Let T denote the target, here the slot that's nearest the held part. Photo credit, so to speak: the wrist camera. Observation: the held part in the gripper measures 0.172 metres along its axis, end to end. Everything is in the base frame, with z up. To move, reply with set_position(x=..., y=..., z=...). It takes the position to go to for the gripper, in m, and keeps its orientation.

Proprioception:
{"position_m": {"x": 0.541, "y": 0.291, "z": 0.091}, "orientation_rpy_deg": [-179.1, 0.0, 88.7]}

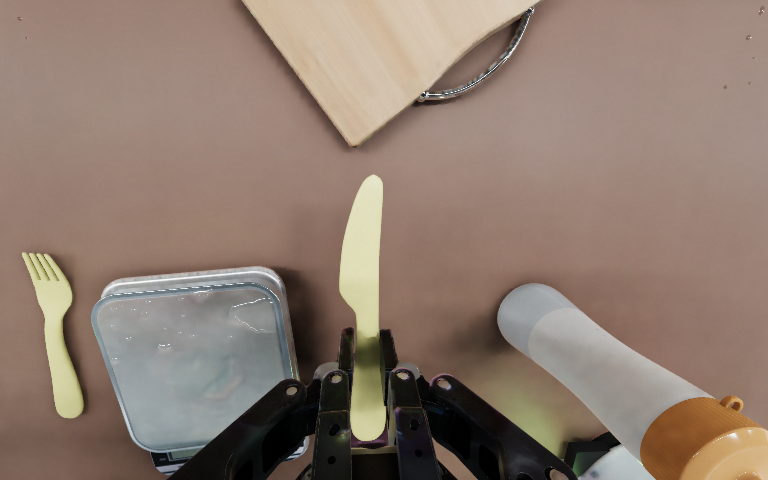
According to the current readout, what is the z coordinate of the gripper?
0.091 m
